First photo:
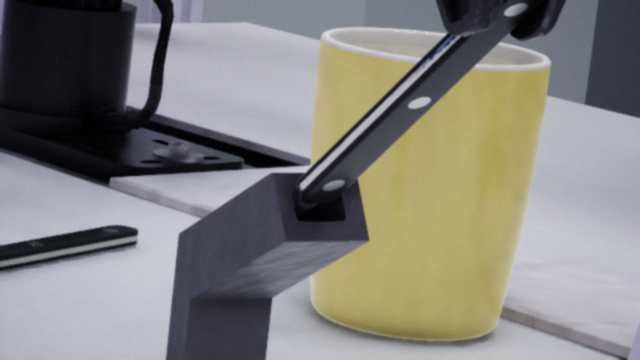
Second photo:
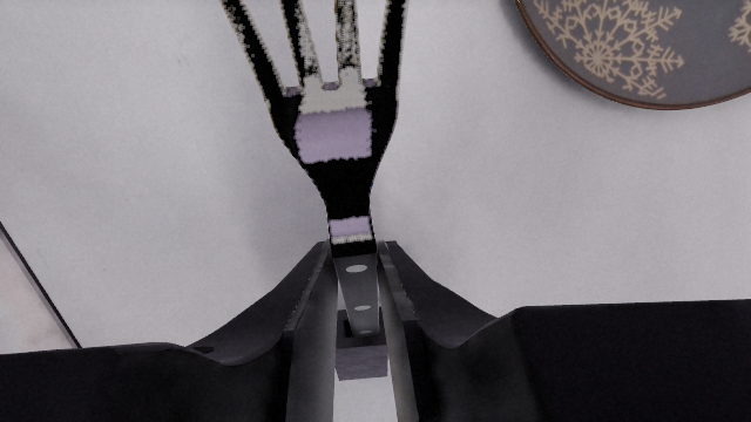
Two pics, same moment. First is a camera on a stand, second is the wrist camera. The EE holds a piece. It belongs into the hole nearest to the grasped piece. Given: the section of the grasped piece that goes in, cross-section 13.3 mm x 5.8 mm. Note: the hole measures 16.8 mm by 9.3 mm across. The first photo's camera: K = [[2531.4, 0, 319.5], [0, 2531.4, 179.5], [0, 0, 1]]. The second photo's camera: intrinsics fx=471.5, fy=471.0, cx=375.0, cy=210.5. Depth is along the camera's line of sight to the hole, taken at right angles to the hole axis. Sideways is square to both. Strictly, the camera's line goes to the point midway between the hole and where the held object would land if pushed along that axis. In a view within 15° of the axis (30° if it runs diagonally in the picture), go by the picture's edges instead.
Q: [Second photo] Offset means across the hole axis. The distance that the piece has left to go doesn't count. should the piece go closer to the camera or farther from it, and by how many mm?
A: farther from the camera, 2.6 mm

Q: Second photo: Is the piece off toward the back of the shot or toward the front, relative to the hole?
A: Toward the front

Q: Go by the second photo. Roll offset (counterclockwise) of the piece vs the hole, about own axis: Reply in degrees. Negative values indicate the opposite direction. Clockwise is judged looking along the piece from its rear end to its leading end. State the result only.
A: 2

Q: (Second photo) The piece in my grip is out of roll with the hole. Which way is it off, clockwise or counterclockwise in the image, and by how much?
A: Counterclockwise, by 2°.

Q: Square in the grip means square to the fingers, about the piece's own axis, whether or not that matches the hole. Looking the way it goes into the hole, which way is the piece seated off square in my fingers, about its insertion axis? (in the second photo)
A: Counterclockwise

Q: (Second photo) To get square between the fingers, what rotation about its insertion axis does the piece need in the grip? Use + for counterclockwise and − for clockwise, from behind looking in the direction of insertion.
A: -3°

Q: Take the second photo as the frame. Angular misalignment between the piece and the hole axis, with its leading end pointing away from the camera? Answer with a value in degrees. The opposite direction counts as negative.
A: 9
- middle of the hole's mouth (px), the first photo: [319, 206]
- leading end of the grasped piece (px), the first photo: [309, 197]
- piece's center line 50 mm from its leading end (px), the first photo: [399, 109]
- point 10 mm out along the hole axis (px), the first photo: [337, 194]
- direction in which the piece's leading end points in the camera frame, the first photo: [-0.49, 0.47, 0.73]
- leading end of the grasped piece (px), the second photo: [365, 331]
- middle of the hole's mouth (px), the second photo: [359, 327]
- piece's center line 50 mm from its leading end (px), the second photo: [362, 306]
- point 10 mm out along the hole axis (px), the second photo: [358, 319]
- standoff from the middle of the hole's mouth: 0.5 mm
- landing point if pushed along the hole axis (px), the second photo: [365, 331]
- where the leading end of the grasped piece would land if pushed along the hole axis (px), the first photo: [308, 197]

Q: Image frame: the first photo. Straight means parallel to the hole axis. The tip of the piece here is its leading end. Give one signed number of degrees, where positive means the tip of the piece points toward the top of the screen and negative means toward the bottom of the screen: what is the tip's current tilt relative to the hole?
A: -8

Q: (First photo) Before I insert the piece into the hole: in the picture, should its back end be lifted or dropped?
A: Dropped
